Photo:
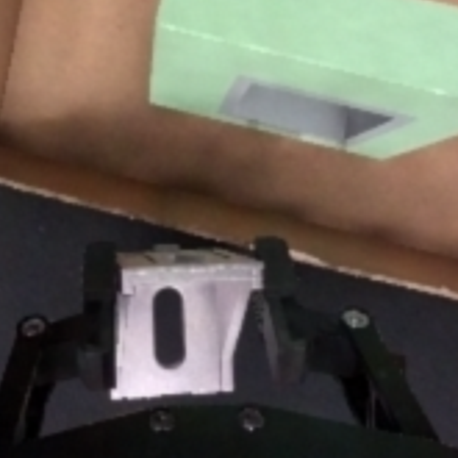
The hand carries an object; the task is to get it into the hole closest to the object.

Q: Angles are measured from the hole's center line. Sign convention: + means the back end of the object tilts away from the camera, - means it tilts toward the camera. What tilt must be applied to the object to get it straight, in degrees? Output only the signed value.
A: -6
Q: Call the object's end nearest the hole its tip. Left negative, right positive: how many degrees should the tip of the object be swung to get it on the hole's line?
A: 15°
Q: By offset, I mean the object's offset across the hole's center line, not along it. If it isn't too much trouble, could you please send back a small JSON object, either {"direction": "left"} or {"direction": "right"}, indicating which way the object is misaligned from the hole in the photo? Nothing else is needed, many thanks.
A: {"direction": "left"}
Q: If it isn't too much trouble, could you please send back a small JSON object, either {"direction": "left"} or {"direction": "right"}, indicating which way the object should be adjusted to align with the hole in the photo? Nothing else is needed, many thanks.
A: {"direction": "right"}
